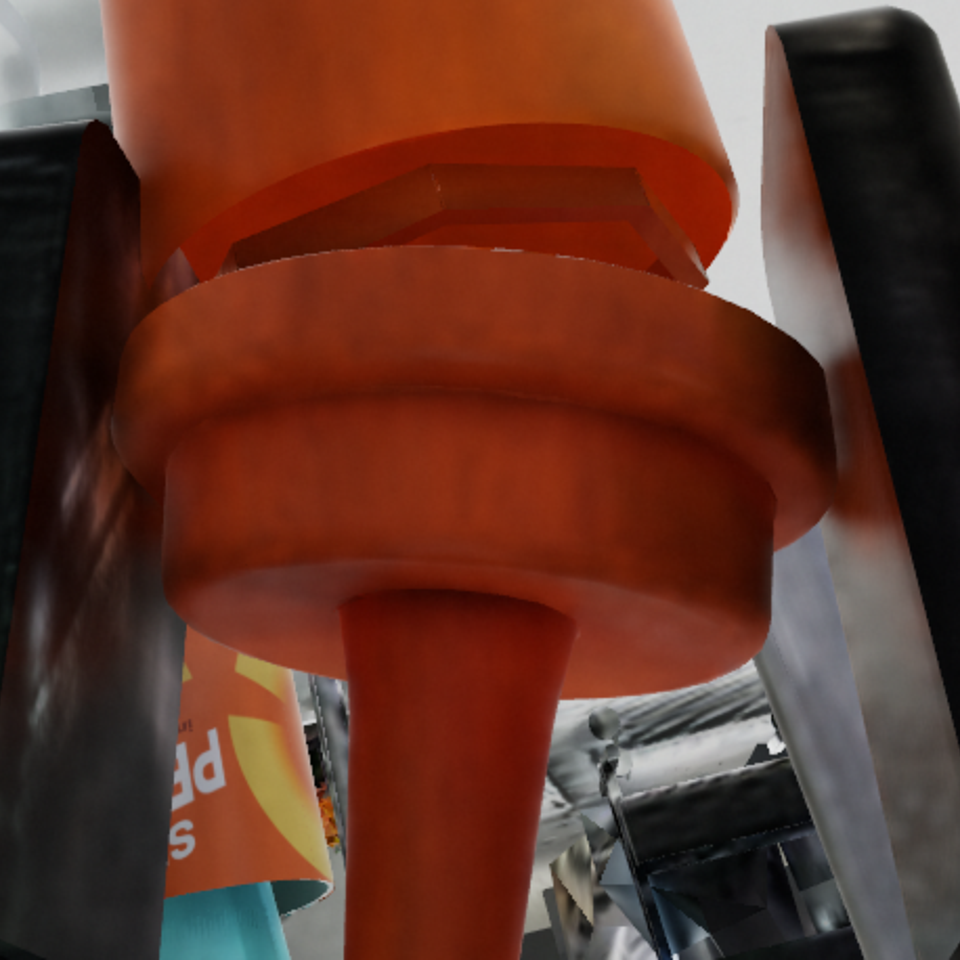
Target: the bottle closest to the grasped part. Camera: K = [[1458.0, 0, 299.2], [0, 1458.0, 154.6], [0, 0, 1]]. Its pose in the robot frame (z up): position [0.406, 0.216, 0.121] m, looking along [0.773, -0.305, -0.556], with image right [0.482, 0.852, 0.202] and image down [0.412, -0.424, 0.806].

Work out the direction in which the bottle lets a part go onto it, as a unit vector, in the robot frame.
[0.00, 0.00, -1.00]

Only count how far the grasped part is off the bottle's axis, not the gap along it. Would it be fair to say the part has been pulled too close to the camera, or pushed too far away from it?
pulled

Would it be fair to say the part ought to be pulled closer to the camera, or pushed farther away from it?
pushed

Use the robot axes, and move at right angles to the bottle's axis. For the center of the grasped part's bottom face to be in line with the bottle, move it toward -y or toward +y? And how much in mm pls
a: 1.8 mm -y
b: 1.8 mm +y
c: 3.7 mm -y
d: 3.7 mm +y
a

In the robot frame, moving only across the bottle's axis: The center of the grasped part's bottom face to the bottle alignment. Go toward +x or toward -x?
+x

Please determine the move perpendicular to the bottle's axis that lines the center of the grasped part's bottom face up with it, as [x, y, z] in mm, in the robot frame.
[5.8, -1.8, 0.0]

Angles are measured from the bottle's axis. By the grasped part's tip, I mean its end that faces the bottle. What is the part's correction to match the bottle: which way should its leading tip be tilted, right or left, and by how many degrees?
Left, 16 degrees

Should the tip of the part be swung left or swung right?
It should be swung left.

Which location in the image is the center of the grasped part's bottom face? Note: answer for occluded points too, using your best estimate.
(465, 396)

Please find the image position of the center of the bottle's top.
(451, 346)

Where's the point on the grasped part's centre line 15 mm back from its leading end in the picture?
(462, 705)

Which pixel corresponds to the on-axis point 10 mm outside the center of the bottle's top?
(501, 514)

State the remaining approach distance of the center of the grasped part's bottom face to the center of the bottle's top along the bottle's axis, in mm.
5.7 mm

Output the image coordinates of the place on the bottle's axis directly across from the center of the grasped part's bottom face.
(478, 438)

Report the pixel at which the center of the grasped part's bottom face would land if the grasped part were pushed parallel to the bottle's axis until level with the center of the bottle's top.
(437, 300)
